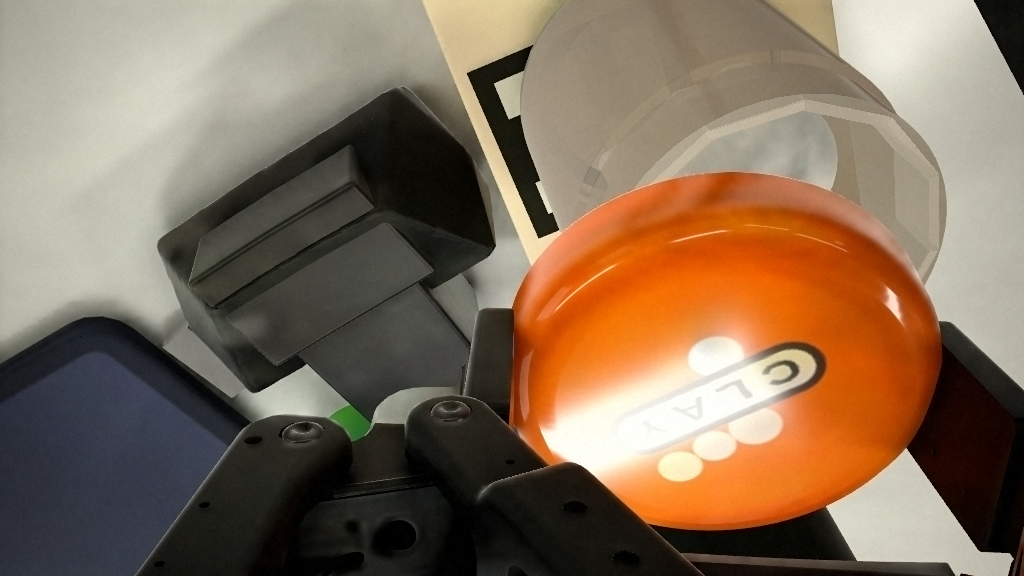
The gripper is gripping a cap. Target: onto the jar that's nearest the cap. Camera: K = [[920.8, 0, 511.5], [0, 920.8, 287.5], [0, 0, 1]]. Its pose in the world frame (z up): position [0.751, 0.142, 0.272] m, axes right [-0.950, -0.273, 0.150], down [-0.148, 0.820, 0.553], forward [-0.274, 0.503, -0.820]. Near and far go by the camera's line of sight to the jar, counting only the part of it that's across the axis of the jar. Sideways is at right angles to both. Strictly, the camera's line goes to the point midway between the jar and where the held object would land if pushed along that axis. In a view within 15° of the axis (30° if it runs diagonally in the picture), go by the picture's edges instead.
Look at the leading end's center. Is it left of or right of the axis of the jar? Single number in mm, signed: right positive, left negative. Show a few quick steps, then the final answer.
Leading end at (709, 345), jar at (775, 265)
Gap along the axis ≈ 12.3 mm
Pushed straight on, it lands at (688, 306)
Its miss has a component of 95.3 px left
Scale that way ≈ 5.42 px/mm
Offset = 95.3 / 5.42 = 17.6 mm
=> -17.6

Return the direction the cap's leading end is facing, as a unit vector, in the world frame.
[-0.18, -0.12, -0.98]

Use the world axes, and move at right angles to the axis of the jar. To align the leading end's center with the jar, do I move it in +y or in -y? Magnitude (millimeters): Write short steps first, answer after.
Move right ≈ 17.6 mm, along [-0.66, -0.75, 0.00]
Move away from the camera ≈ 2.2 mm, along [-0.75, 0.66, 0.00]
y: 17.6 × -0.75 + 2.2 × 0.66 = -11.7 mm
=> 11.7 mm -y

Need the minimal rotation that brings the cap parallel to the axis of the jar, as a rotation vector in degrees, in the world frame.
[7, -10, 0]

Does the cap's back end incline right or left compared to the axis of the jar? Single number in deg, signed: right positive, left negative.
-12

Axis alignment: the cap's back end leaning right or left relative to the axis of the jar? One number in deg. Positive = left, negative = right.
12

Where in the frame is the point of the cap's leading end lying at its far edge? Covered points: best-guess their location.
(788, 465)

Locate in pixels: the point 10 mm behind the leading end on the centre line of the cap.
(716, 384)

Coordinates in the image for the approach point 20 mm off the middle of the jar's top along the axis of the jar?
(820, 328)

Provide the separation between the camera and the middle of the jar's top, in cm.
17.9 cm

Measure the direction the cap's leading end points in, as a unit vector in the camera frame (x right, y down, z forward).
[0.05, -0.61, 0.79]

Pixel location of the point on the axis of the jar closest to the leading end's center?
(802, 302)
